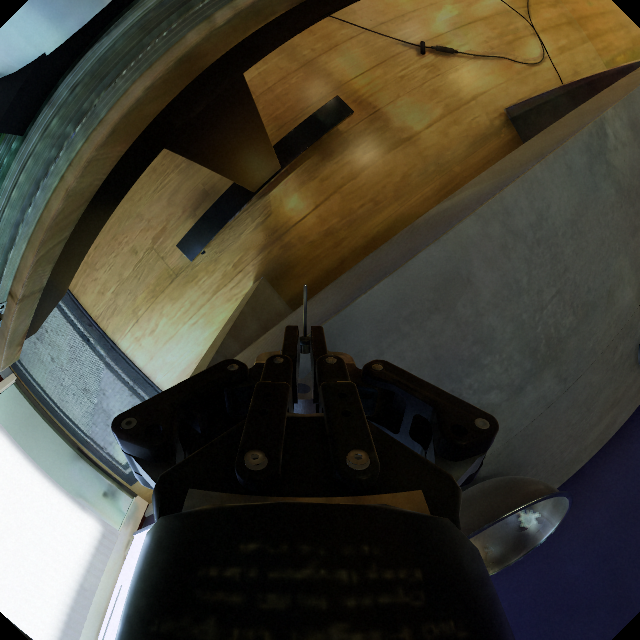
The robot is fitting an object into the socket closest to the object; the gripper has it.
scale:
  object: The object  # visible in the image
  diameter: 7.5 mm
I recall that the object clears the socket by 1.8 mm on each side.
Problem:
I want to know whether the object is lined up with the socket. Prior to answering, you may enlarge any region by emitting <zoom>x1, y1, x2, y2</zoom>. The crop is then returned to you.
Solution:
<zoom>230, 260, 380, 410</zoom>
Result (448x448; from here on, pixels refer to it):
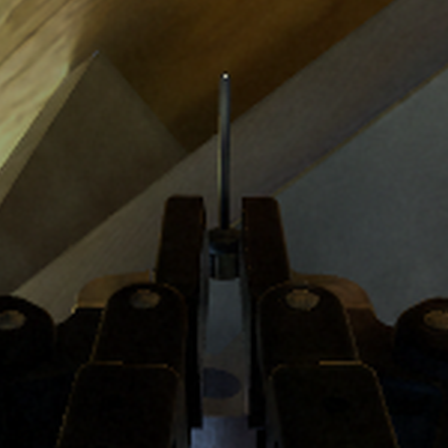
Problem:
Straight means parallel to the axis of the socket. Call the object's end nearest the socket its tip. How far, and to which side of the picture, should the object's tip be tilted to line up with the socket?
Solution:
7° to the left
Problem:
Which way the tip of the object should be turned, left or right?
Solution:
It should be turned to the left.
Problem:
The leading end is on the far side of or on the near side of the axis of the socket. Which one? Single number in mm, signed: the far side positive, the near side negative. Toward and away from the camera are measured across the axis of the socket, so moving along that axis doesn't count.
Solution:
3.1
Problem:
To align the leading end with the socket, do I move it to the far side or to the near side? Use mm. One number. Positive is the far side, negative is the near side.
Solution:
-3.1
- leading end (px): [223, 273]
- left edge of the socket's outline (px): [184, 379]
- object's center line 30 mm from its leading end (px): [224, 119]
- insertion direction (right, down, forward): [-0.14, 0.94, 0.32]
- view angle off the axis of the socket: 58 degrees
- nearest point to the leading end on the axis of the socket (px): [226, 280]
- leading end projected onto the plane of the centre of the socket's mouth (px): [210, 374]
